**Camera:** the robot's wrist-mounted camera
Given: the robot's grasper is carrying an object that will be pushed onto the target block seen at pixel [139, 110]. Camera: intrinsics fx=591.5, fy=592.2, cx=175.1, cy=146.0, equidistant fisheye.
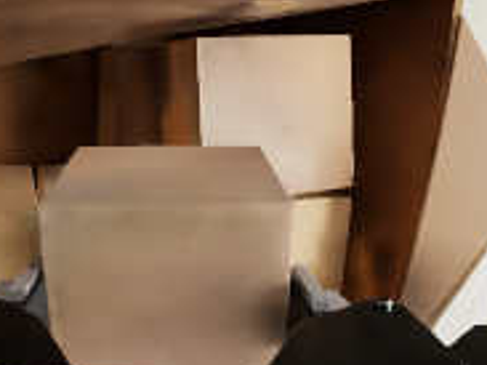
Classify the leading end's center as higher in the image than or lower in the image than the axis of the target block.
lower

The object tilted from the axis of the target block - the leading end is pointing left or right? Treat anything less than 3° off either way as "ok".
right

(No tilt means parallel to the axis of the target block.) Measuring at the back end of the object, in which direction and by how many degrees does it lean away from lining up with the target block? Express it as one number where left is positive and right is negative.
+14.4°

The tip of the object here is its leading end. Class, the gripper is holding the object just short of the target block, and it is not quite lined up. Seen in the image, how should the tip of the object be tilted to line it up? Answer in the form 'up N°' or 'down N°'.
down 7.3°

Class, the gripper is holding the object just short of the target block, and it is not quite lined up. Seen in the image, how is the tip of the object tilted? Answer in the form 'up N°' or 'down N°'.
up 7.3°
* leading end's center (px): (171, 229)
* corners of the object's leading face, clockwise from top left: (78, 145), (263, 145), (255, 303), (87, 304)
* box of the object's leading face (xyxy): [78, 145, 263, 304]
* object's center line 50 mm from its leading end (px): (173, 306)
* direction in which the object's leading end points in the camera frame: [-0.02, -0.25, 0.97]

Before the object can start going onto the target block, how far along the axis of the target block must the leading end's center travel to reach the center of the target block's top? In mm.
Can't tell exactly from nearly end-on: about 44 to 71 mm. A look from the side would settle it.
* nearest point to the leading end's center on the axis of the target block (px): (182, 124)
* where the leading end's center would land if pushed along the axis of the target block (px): (131, 190)
